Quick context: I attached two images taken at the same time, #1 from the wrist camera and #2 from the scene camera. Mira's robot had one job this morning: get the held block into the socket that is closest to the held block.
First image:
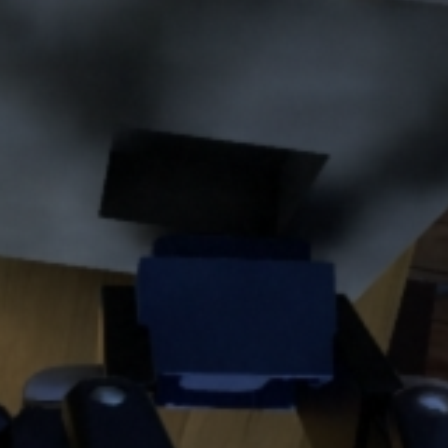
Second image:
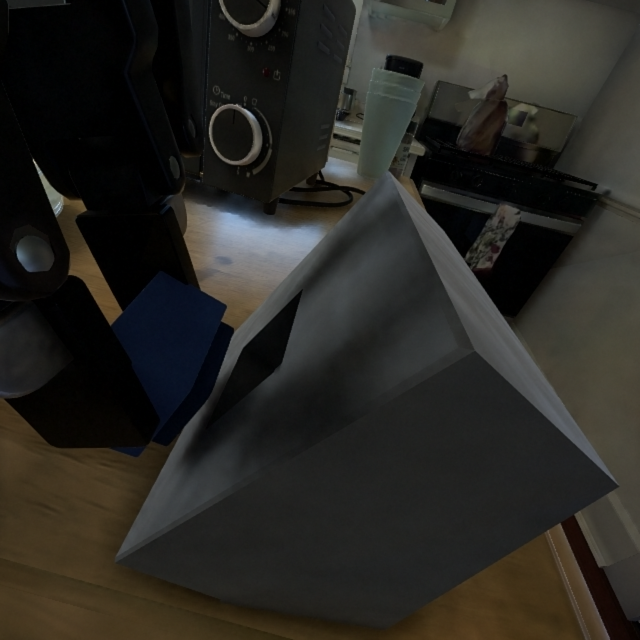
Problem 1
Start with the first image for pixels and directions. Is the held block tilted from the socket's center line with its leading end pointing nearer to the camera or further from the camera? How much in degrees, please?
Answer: Nearer, 4°
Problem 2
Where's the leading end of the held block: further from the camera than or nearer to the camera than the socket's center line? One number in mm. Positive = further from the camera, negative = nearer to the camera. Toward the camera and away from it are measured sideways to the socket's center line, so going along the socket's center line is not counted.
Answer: +14.7
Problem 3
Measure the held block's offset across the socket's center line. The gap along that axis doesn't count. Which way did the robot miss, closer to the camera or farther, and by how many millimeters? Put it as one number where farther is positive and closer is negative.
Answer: +14.7 mm
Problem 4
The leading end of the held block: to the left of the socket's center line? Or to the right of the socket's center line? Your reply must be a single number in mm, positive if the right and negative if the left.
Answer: +4.2
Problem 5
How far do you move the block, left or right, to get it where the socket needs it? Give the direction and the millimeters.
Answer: 4.2 mm left
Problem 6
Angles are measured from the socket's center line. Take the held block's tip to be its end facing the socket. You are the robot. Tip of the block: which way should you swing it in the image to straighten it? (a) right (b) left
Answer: a
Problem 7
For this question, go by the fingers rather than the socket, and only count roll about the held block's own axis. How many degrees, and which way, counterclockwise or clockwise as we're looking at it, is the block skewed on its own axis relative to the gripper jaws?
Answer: 2 degrees counterclockwise
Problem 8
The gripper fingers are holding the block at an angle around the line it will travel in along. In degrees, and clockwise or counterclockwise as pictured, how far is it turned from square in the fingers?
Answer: 2 degrees, counterclockwise
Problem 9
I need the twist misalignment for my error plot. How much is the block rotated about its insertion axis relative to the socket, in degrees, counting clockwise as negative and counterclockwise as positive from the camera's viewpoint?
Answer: 3°
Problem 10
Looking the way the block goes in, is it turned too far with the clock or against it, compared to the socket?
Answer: Against it
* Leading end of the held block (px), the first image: (222, 261)
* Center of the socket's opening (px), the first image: (203, 189)
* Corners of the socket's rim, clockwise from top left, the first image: (114, 125), (331, 154), (275, 240), (97, 217)
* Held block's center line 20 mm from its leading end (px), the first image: (223, 371)
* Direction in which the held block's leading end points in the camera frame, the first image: [0.03, -0.97, 0.25]
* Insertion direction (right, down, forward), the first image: [0.11, -0.95, 0.31]
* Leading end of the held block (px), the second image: (202, 384)
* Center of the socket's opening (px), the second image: (257, 354)
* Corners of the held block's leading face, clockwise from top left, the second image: (237, 324), (210, 397), (164, 451), (197, 375)
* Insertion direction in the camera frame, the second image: [0.75, 0.58, 0.32]
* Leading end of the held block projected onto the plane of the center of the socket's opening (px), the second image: (223, 396)
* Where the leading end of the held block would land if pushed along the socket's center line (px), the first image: (225, 228)
